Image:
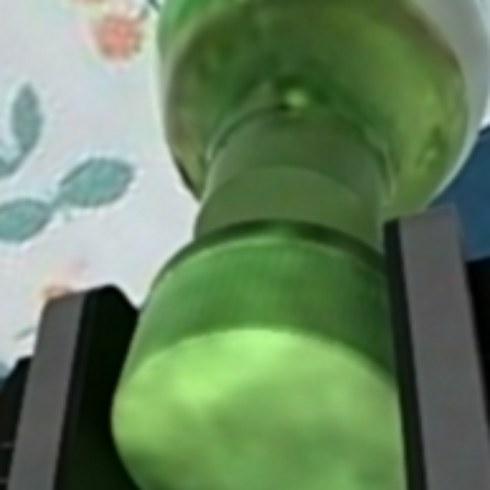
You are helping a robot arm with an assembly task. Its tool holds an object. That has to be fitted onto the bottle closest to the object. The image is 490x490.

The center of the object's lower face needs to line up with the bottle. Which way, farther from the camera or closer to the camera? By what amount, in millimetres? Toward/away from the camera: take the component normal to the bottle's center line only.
Farther, 8 mm
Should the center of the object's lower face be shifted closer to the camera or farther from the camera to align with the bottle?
Farther
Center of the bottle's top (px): (285, 249)
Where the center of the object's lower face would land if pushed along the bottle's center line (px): (307, 203)
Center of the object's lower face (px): (284, 339)
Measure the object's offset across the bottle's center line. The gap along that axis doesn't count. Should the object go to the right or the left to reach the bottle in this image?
The left
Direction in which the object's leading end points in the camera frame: [0.11, -0.60, 0.80]
